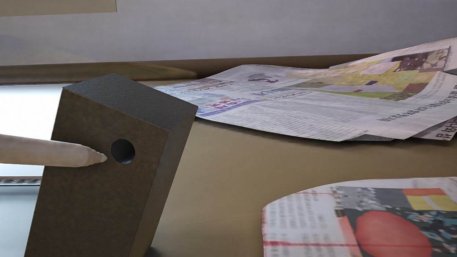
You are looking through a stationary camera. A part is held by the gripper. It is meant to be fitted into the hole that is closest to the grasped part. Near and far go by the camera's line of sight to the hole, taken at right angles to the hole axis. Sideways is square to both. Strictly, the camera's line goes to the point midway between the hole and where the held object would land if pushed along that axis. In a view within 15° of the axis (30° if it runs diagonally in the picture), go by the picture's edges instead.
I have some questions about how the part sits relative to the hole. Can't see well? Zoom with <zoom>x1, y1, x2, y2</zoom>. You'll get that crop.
<zoom>60, 110, 170, 220</zoom>
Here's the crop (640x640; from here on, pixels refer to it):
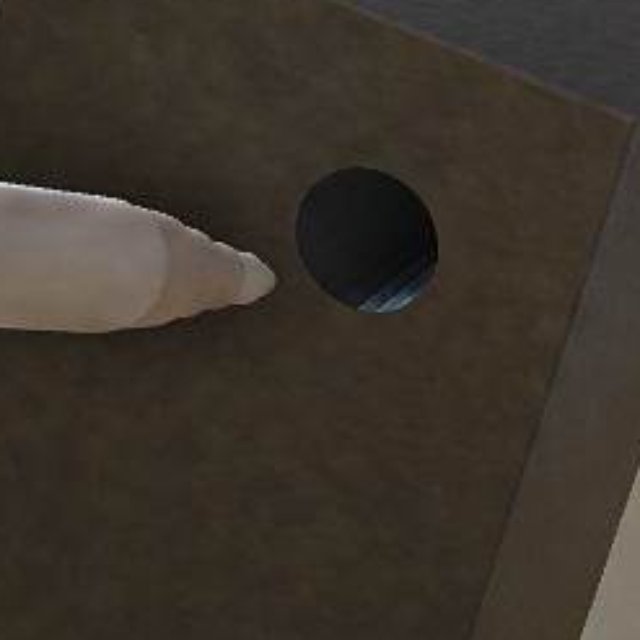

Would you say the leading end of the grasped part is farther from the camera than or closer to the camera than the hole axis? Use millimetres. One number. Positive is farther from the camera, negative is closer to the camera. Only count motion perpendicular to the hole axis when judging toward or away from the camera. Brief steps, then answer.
Leading end at [267, 281], hole at [366, 240]
Gap along the axis ≈ 2.5 mm
Pushed straight in, it lands at [284, 268]
Its miss has a component of 82.5 px farther from the camera
Scale that way ≈ 13.06 px/mm
Offset = 82.5 / 13.06 = 6.3 mm
Final answer: 6.3

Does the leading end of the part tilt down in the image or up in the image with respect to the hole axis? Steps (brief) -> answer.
Leading end at [267, 281]
20 mm back along its center line: [81, 262]
If it were straight, that would be at [109, 392]
The difference has a component of 122.3 px up in the image
At about 17.27 px/mm, that's 122.3 / 17.27 = 7.1 mm
Its back end leans asin(7.1 / 20) = 21° that way, so its leading end points down in the image
Final answer: down

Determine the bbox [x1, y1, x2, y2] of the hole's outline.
[296, 167, 438, 312]

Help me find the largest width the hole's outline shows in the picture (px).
153

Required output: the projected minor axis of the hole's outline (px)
133

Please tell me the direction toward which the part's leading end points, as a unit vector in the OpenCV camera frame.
[0.25, 0.13, 0.96]
